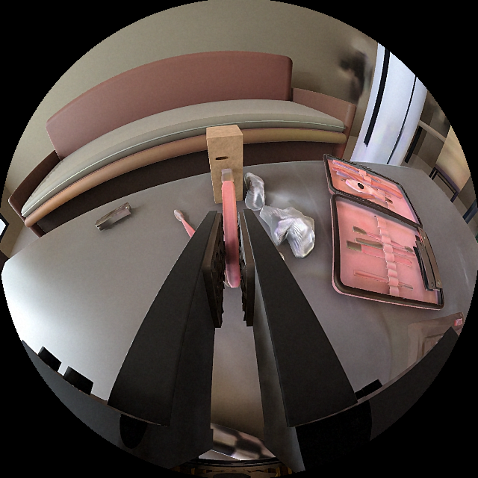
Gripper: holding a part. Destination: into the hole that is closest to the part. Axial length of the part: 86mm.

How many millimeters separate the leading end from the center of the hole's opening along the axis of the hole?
2.6 mm
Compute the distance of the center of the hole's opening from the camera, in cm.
12.8 cm
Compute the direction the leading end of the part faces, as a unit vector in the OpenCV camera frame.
[-0.08, -0.89, 0.45]
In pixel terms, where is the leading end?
(227, 169)
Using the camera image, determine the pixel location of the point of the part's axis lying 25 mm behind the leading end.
(228, 192)
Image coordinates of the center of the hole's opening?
(222, 158)
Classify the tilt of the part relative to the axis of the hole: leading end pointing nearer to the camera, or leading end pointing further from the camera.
Nearer
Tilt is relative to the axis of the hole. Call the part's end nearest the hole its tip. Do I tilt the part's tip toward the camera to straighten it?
No.
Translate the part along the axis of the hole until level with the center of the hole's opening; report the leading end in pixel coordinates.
(226, 167)
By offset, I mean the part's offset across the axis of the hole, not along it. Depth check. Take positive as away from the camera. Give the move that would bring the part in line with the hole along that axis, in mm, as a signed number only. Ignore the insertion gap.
-9.3
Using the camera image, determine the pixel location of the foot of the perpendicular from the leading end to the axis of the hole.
(222, 159)
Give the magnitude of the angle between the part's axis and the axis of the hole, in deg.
10.0
